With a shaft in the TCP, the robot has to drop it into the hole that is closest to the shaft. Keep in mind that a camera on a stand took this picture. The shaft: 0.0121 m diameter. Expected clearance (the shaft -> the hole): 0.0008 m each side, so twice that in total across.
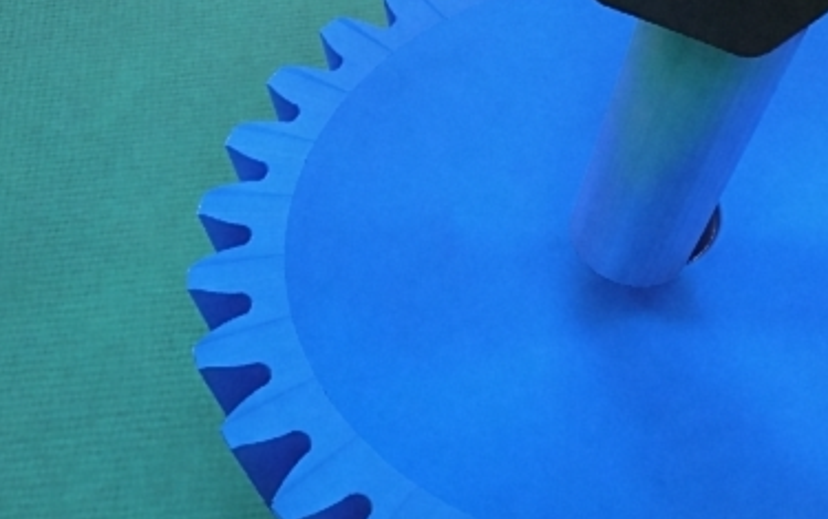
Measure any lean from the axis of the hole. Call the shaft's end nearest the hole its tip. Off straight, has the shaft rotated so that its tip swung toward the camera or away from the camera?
Toward the camera
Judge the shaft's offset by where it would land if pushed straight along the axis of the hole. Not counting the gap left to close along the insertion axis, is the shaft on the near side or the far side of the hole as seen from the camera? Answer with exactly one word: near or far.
near
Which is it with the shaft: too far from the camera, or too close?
Too close to the camera, 7 mm.
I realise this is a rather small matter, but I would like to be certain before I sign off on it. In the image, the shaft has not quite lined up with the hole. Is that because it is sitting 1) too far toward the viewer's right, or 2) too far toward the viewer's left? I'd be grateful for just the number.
2
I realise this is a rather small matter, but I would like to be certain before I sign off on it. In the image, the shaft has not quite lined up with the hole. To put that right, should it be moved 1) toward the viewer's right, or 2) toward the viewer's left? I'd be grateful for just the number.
1
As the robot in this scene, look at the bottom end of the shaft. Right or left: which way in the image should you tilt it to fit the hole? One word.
right
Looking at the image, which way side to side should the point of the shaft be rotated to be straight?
Right
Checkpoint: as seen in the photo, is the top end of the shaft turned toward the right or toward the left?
right
